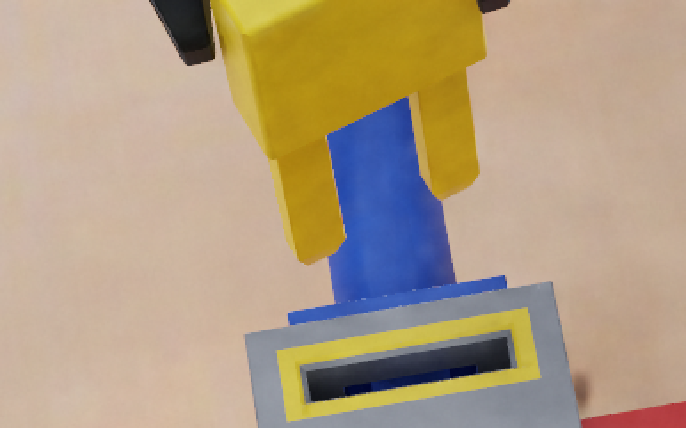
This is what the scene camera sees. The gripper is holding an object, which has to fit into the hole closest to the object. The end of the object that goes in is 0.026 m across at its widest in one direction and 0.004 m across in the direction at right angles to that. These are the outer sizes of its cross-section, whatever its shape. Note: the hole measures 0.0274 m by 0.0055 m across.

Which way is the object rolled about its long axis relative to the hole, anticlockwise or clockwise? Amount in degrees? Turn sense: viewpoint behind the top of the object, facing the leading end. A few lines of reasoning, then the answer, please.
Across its leading end, its midline runs from (300, 264) to (471, 181)
Matched to the hole, that would run from (291, 238) to (481, 205)
So it's rolled about 19° anticlockwise
Answer: anticlockwise, 19 degrees
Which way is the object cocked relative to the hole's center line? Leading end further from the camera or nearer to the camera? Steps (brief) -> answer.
Leading end at (386, 222)
30 mm back along its center line: (363, 93)
If it were straight, that would be at (360, 69)
The difference has a component of 23.2 px nearer to the camera
At about 6.24 px/mm, that's 23.2 / 6.24 = 3.7 mm
Its top leans asin(3.7 / 30) = 7° that way, so its leading end points further from the camera
Answer: further
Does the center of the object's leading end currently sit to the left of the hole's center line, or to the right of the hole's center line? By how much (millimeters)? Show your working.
Leading end at (386, 222), hole at (408, 364)
Gap along the axis ≈ 30.0 mm
Pushed straight in, it lands at (409, 362)
Its miss has a component of 2.1 px to the right
Scale that way ≈ 7.53 px/mm
Offset = 2.1 / 7.53 = 0.3 mm
Answer: right, 0.3 mm
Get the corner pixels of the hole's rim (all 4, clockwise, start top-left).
(298, 363), (509, 326), (516, 365), (304, 402)
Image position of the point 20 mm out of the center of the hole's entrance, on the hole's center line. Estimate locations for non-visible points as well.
(392, 272)
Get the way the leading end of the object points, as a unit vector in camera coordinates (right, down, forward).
[0.07, 0.49, 0.87]
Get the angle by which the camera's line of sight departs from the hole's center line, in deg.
37 degrees
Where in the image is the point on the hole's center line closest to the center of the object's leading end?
(384, 224)
